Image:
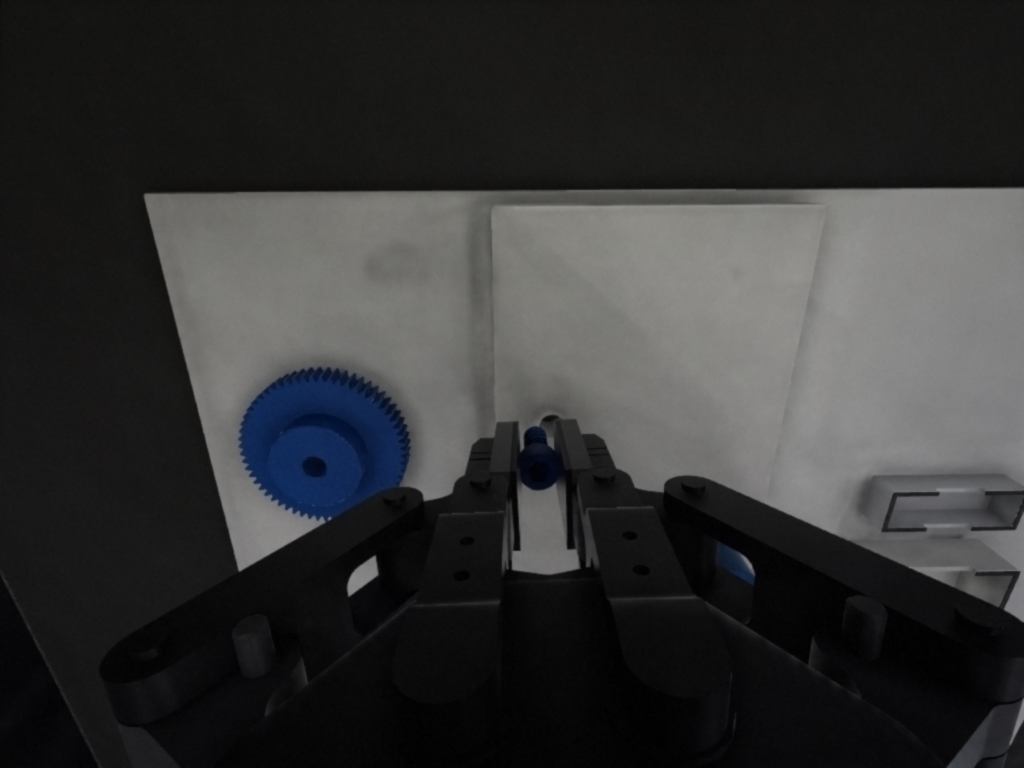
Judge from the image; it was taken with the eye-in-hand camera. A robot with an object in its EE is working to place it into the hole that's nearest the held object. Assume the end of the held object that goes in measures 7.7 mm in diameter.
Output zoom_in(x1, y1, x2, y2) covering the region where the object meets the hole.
zoom_in(480, 360, 610, 490)
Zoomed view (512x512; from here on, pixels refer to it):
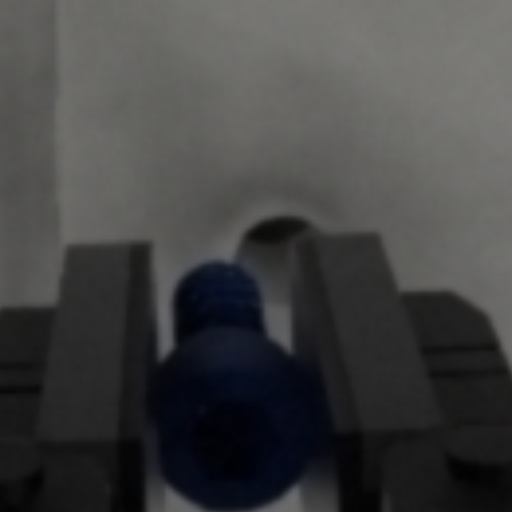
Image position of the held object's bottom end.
(216, 301)
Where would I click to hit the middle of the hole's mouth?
(283, 263)
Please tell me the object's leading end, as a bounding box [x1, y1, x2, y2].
[170, 259, 262, 343]
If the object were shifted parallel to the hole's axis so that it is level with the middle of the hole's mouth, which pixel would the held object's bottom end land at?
(209, 250)
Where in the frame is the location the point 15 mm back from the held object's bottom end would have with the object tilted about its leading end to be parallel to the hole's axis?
(227, 390)
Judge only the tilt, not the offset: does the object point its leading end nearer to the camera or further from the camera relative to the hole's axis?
further
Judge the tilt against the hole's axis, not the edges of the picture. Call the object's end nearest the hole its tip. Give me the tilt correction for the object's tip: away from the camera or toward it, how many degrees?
Toward the camera, 4.7°
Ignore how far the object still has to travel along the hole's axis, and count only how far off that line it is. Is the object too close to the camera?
Yes.
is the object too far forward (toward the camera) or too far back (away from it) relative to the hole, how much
too far forward, 2 mm
